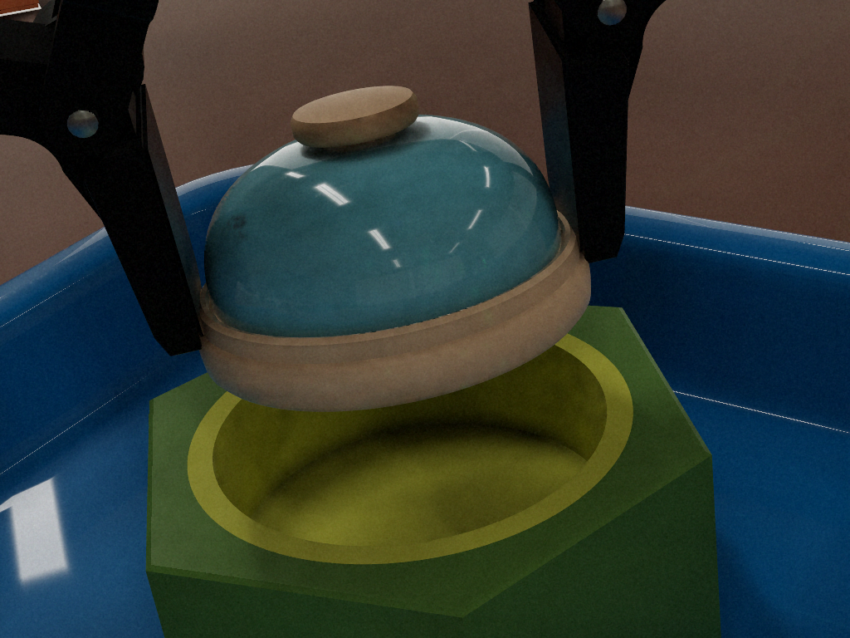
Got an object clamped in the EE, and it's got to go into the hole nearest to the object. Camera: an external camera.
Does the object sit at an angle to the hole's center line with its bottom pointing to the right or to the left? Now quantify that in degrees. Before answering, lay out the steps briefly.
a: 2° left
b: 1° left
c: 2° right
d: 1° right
Bottom at [397, 323]
30 mm back along its center line: [363, 156]
If it were straight, that would be at [371, 161]
The difference has a component of 7.0 px to the left
At about 6.17 px/mm, that's 7.0 / 6.17 = 1.1 mm
Its tail end leans asin(1.1 / 30) = 2° that way, so its bottom points to the right
Final answer: c

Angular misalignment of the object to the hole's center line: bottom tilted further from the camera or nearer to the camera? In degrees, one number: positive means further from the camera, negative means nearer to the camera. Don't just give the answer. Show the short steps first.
If it were straight, the object would be seen about 62° from end-on
It's seen about 68° from end-on
Its tail end leans 68 - 62 = 6° further from the camera, so its bottom points nearer to the camera
Final answer: -6

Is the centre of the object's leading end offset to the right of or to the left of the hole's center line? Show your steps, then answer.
Bottom at [397, 323], hole at [408, 422]
Gap along the axis ≈ 22.8 mm
Pushed straight in, it lands at [415, 434]
Its miss has a component of 5.7 px to the right
Scale that way ≈ 5.58 px/mm
Offset = 5.7 / 5.58 = 1.0 mm
Final answer: Right

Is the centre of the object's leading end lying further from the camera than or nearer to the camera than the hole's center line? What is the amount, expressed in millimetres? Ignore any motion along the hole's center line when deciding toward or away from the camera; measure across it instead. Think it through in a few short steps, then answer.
Bottom at [397, 323], hole at [408, 422]
Gap along the axis ≈ 22.8 mm
Pushed straight in, it lands at [415, 434]
Its miss has a component of 12.7 px nearer to the camera
Scale that way ≈ 2.99 px/mm
Offset = 12.7 / 2.99 = 4.2 mm
Final answer: 4.2 mm nearer

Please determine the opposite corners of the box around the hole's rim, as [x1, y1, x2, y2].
[212, 325, 607, 545]

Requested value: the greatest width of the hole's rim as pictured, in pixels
398

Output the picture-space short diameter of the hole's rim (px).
213

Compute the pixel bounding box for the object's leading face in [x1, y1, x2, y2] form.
[205, 249, 592, 415]

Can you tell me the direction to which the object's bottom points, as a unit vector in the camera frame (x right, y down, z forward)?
[0.18, 0.91, 0.38]

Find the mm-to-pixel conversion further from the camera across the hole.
3.0

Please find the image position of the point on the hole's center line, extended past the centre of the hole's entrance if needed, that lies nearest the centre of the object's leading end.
[389, 312]
